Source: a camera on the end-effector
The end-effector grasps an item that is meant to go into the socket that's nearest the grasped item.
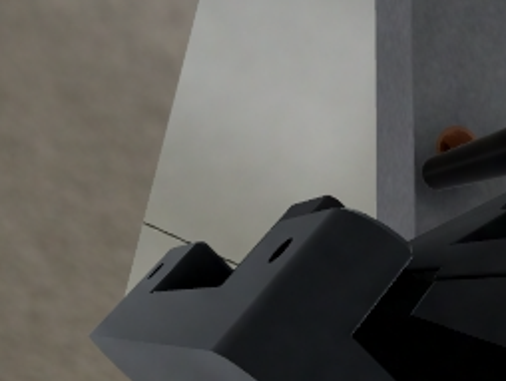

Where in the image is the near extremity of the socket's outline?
[441, 157]

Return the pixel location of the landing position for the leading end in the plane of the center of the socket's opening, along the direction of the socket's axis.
[432, 174]

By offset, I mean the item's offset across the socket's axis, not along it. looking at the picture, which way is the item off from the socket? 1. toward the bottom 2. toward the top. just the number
1

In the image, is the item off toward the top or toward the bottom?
Bottom

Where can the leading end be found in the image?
[435, 173]

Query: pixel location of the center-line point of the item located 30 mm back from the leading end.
[490, 157]

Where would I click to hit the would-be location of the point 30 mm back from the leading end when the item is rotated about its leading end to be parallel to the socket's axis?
[492, 154]

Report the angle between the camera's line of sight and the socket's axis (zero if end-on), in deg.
31°

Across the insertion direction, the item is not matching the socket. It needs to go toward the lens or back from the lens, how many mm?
Back from the lens, 10 mm.

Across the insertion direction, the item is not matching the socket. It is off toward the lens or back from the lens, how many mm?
Toward the lens, 10 mm.

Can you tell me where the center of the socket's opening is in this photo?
[458, 151]

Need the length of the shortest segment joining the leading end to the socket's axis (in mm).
11 mm
